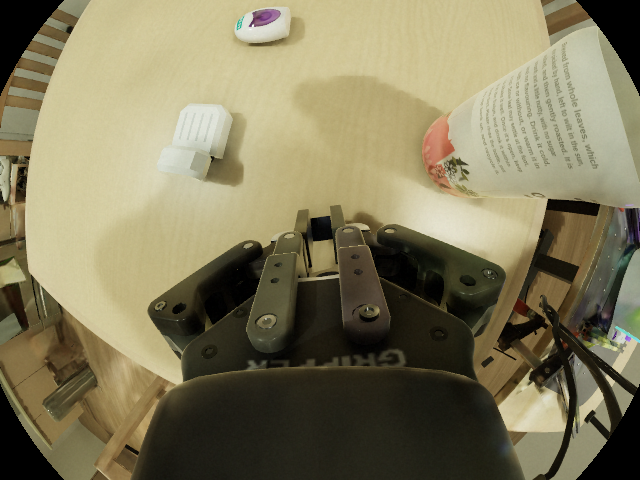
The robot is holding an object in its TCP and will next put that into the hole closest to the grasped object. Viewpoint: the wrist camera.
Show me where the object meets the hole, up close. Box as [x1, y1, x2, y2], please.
[280, 190, 380, 290]
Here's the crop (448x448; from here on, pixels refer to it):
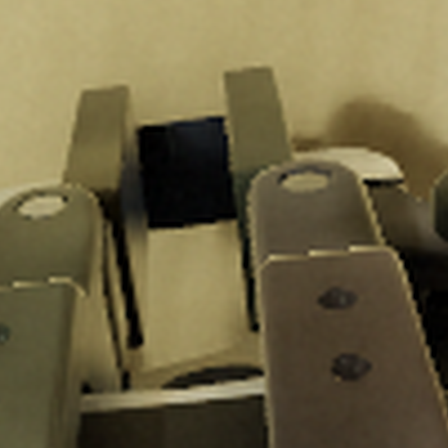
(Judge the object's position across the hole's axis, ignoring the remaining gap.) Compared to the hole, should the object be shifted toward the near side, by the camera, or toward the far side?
Toward the near side, 7.2 mm.
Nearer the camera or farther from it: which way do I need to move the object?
Nearer the camera.
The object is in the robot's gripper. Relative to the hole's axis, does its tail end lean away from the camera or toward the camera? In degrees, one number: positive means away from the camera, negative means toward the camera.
6
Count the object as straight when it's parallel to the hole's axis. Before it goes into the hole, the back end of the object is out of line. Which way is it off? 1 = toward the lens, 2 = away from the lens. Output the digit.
2
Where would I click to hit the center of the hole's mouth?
(217, 383)
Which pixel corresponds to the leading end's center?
(197, 223)
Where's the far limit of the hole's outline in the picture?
(215, 366)
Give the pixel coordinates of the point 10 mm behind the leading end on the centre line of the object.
(188, 154)
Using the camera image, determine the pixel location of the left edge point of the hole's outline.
(159, 391)
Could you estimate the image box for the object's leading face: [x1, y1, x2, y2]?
[143, 215, 251, 231]
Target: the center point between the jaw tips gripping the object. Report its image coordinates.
(185, 145)
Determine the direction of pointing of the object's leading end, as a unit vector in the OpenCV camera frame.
[0.14, 0.99, 0.05]
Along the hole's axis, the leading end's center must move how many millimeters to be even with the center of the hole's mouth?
22.0 mm
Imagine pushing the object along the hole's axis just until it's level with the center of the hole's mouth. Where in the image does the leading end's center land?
(218, 368)
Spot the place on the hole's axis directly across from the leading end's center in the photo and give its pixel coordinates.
(196, 231)
